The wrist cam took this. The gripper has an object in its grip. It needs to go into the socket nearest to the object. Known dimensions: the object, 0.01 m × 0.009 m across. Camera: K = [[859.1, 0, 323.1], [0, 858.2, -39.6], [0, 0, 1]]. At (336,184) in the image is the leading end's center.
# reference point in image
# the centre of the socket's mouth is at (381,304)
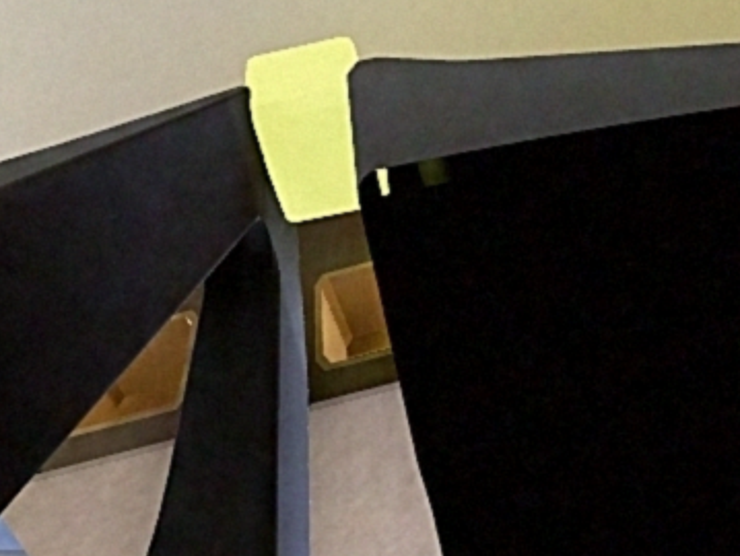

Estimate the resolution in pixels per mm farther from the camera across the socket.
7.7

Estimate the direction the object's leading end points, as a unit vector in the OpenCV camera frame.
[0.26, 0.83, 0.50]

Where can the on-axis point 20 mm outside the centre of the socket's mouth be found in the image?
(315,133)

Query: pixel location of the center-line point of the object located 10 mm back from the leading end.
(308,105)

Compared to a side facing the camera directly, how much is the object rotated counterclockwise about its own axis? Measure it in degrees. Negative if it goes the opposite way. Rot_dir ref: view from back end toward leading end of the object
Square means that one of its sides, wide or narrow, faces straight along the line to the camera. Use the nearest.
-13

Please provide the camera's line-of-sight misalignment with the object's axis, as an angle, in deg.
46°

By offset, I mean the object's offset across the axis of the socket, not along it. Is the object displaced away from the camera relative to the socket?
Yes

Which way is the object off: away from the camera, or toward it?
away

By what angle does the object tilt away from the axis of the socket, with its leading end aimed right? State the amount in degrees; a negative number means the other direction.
-1

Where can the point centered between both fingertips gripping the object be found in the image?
(324,135)

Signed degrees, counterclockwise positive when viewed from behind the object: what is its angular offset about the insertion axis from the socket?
-3

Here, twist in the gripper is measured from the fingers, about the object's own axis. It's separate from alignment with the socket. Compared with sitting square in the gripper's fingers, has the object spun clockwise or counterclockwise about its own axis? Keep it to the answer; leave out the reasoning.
Clockwise

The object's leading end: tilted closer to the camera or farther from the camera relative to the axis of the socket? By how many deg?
Farther, 9°

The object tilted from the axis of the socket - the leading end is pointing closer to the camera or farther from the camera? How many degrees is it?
Farther, 9°

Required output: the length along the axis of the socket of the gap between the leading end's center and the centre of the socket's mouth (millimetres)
11.4 mm
